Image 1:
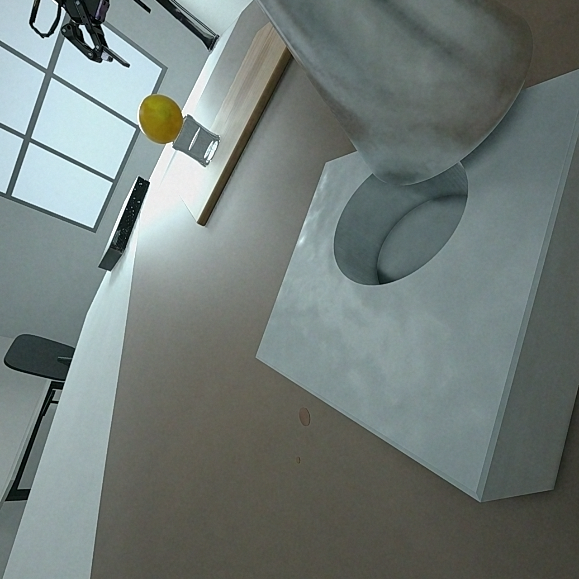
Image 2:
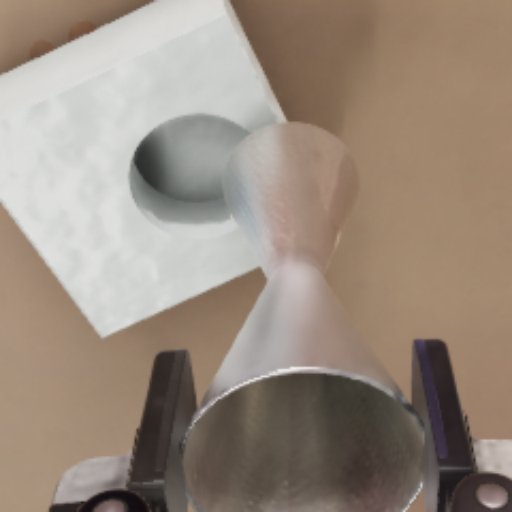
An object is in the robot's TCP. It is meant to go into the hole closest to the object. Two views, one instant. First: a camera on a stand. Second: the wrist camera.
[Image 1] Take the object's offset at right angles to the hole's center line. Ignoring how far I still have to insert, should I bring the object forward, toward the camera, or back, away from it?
I should bring it forward.
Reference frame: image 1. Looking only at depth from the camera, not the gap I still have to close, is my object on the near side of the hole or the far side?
It's on the far side.
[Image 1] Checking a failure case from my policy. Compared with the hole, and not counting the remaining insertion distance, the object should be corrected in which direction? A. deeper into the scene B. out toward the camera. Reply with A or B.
B
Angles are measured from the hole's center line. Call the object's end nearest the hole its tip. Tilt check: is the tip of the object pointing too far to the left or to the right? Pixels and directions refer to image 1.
right
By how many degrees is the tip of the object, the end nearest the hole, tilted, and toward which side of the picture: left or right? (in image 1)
6° to the right
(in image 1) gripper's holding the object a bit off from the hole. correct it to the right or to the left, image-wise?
to the left
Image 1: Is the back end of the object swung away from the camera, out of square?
No
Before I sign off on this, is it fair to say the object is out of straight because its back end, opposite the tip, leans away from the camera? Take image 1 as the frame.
No
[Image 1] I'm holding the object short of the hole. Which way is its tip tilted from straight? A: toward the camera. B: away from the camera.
B
